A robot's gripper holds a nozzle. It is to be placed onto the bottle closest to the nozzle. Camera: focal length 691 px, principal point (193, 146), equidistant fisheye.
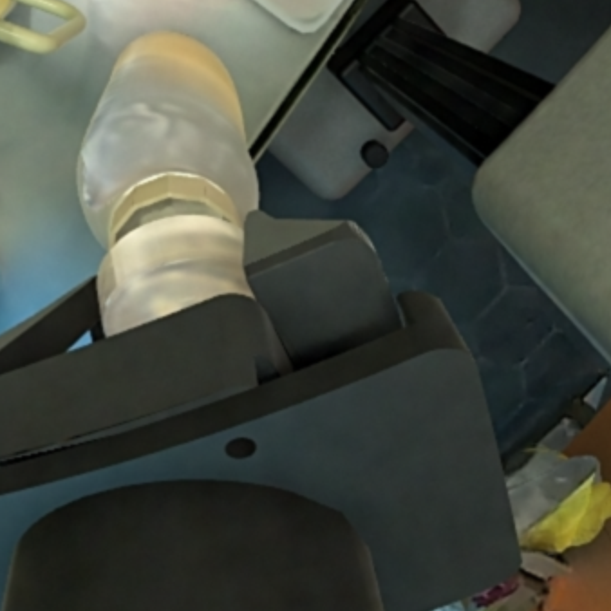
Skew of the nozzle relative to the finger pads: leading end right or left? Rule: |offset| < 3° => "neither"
neither
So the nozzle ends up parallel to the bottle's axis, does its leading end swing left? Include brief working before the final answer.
Leading end at (178, 272)
10 mm back along its center line: (183, 301)
If it were straight, that would be at (178, 291)
The difference has a component of 4.1 px right
At about 3.96 px/mm, that's 4.1 / 3.96 = 1.0 mm
Its back end leans asin(1.0 / 10) = 6° that way, so its leading end points left
Answer: No
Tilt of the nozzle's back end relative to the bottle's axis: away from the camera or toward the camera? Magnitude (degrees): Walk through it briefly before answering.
Leading end at (178, 272)
10 mm back along its center line: (183, 301)
If it were straight, that would be at (178, 291)
The difference has a component of 11.3 px away from the camera
At about 3.4 px/mm, that's 11.3 / 3.4 = 3.3 mm
Its back end leans asin(3.3 / 10) = 19° that way, so its leading end points toward the camera
Answer: Away, 19°
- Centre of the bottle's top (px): (176, 258)
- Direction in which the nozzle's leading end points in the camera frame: [-0.13, -0.60, 0.79]
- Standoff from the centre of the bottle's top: 8.0 mm
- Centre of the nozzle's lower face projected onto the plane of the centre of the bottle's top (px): (178, 258)
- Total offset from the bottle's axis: 0.3 mm
